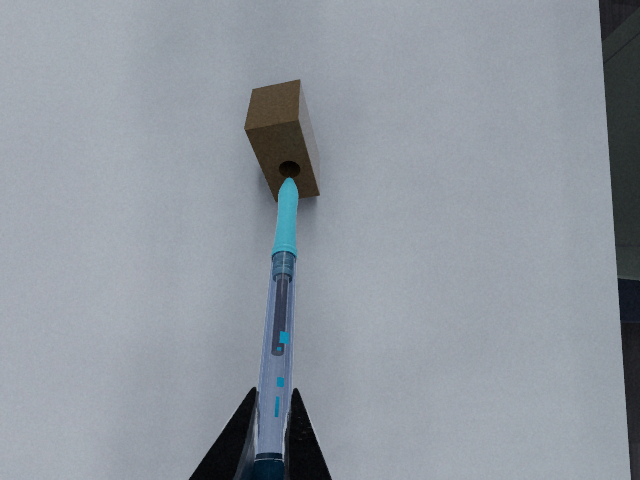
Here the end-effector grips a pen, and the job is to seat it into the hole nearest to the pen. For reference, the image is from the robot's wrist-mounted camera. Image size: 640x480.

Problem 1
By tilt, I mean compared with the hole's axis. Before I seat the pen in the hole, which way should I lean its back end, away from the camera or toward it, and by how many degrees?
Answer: Away from the camera, by 4 degrees.

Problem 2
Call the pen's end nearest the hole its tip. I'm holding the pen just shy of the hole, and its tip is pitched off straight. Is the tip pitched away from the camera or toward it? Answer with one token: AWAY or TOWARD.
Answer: AWAY

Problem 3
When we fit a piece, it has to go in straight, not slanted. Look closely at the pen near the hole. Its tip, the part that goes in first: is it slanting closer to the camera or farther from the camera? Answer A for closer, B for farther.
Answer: B

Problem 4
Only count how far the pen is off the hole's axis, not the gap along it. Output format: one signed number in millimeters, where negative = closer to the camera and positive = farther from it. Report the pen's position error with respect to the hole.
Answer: -1.9
